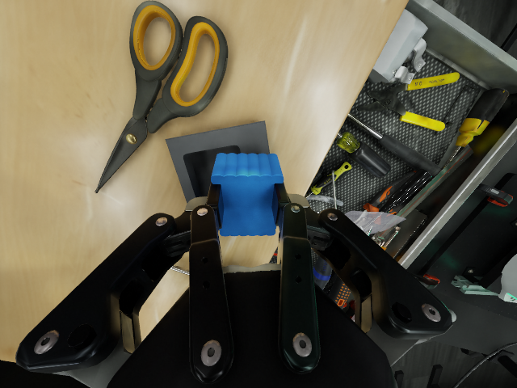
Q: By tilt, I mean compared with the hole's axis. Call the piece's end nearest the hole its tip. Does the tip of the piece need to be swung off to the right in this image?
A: Yes.
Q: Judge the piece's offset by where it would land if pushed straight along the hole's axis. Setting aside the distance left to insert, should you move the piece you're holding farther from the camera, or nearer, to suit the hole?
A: Farther
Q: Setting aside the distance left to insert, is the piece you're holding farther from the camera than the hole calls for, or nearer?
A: Nearer
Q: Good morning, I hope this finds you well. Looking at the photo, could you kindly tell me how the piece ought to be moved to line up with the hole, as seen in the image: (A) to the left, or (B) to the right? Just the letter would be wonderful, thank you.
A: A
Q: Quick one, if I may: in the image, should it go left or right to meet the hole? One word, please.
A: left
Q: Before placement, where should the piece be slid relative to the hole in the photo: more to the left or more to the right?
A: It should be slid more to the left.
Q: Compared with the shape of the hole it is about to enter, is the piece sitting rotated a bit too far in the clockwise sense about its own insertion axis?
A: Yes
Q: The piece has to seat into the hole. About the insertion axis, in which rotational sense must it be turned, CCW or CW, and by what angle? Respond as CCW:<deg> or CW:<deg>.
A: CCW:11
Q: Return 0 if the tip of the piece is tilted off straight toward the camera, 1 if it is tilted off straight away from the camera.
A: 0
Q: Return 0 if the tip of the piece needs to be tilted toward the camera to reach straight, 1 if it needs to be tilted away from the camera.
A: 1
